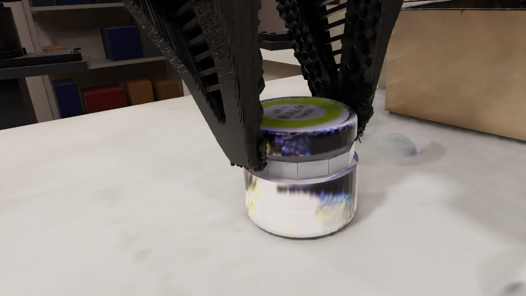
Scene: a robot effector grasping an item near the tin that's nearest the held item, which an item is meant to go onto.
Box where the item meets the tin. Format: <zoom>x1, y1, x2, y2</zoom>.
<zoom>210, 30, 400, 220</zoom>
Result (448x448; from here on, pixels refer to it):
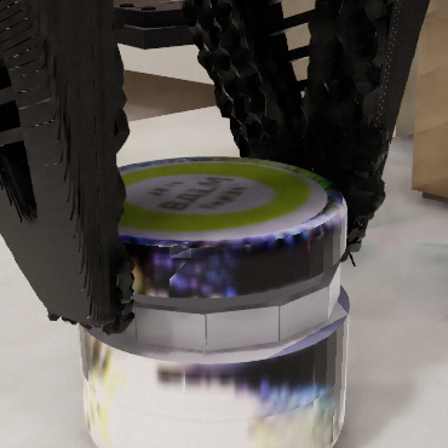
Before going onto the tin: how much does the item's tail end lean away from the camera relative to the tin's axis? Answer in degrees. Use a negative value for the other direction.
-1
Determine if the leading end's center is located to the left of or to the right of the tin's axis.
left
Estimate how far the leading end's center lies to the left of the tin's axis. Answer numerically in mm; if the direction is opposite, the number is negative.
+1.4
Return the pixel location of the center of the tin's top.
(210,261)
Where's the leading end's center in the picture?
(200,240)
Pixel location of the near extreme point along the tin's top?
(212,313)
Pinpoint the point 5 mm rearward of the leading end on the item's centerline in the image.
(199,206)
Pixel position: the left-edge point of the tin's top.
(84,265)
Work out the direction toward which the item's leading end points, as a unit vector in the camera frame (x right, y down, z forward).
[0.05, 0.92, 0.38]
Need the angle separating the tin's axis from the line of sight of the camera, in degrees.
69
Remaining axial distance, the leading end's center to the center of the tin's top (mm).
2.5 mm
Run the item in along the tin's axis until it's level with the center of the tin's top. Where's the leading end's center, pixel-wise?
(200,256)
